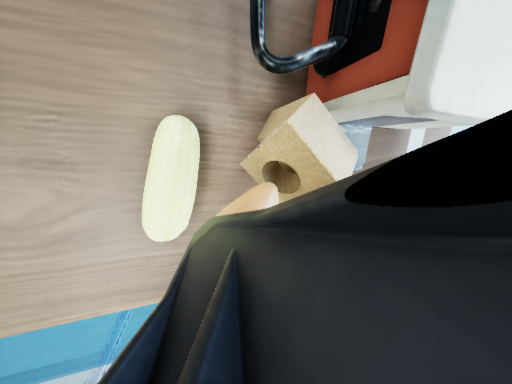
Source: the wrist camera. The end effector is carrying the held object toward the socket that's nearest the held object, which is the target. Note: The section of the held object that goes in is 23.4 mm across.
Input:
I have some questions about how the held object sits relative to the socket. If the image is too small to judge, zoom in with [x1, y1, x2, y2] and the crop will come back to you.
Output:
[250, 130, 360, 240]
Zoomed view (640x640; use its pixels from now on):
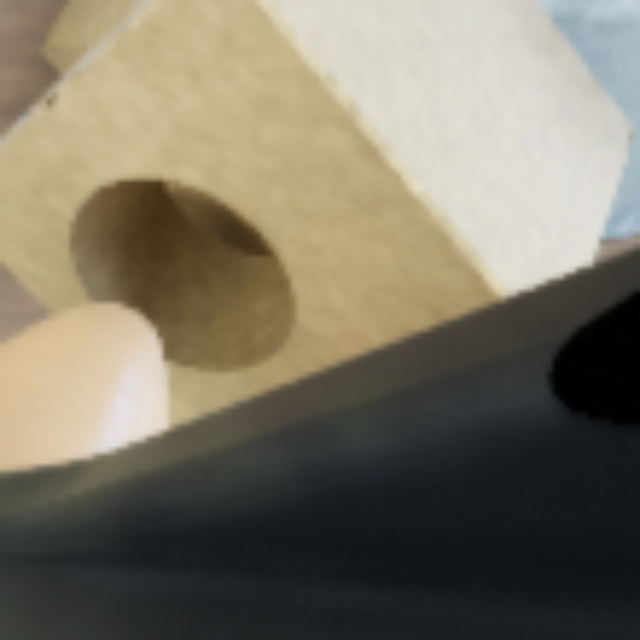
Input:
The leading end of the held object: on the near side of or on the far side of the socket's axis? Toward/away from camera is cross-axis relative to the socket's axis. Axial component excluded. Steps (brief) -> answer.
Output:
Leading end at [130, 316], socket at [176, 282]
Gap along the axis ≈ 11.1 mm
Pushed straight in, it lands at [183, 242]
Its miss has a component of 36.7 px to the near side
Scale that way ≈ 7.05 px/mm
Offset = 36.7 / 7.05 = 5.2 mm
Answer: Near side
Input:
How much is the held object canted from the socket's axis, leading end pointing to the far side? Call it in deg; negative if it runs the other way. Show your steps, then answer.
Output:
Leading end at [130, 316]
10 mm back along its center line: [77, 404]
If it were straight, that would be at [74, 392]
The difference has a component of 9.8 px to the far side
At about 6.41 px/mm, that's 9.8 / 6.41 = 1.5 mm
Its tail end leans asin(1.5 / 10) = 9° that way, so its leading end points to the near side
Answer: -9
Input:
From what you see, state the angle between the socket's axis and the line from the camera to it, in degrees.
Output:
48
